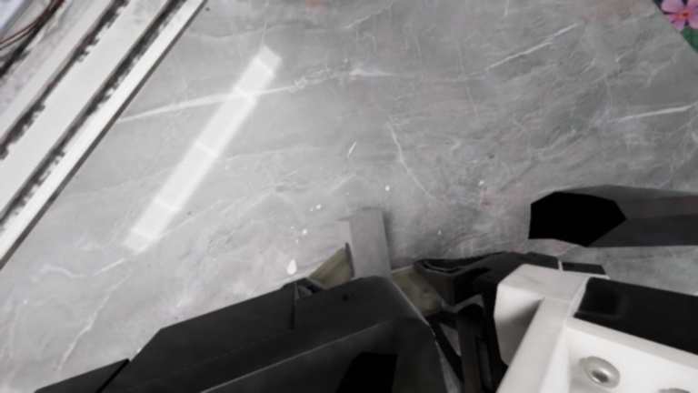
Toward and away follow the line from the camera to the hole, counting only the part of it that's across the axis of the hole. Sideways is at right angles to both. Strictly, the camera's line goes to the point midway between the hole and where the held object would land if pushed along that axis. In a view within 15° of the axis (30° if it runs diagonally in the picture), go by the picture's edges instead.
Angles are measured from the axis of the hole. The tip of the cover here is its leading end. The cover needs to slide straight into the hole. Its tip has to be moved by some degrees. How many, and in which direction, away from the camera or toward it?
14 degrees, toward the camera.
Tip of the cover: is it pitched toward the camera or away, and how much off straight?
Away, 14°
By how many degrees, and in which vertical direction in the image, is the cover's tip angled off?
14° up
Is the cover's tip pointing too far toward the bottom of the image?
No
